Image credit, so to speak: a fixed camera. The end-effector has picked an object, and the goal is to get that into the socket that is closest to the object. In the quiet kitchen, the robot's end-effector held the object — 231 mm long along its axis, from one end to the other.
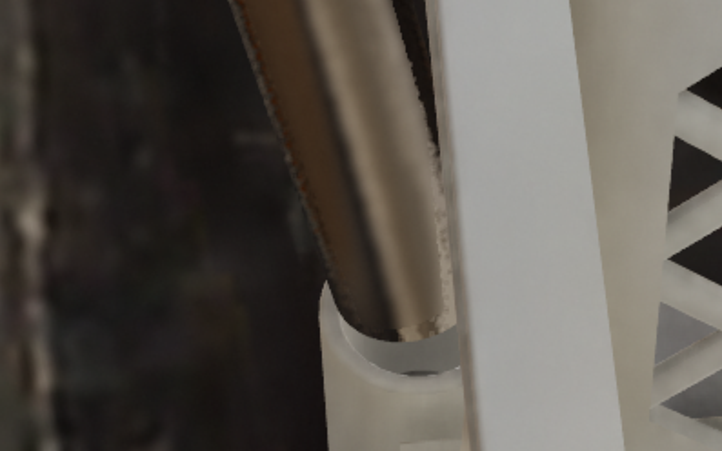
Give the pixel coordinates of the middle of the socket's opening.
[419, 305]
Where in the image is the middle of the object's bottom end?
[409, 278]
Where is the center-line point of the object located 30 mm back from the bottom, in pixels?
[348, 84]
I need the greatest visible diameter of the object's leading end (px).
157 px
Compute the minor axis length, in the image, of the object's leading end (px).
122 px
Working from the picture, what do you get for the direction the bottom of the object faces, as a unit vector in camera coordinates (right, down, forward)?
[0.12, 0.60, 0.79]
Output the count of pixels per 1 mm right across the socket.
9.8
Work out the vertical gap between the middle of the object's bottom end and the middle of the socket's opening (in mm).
9 mm
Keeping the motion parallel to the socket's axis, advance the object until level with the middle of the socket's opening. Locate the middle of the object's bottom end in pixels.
[410, 325]
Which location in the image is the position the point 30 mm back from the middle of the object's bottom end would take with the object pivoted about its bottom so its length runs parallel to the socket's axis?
[405, 108]
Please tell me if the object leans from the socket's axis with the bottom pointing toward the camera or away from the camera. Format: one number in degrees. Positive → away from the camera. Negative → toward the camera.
-6
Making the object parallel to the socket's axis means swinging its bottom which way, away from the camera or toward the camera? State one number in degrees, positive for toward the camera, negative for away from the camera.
-6
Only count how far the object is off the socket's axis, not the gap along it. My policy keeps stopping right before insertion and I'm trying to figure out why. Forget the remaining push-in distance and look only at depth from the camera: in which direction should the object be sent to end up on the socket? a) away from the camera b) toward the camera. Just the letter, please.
a
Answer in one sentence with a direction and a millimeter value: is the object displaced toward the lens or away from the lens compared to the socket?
It is displaced 2 mm toward the lens.
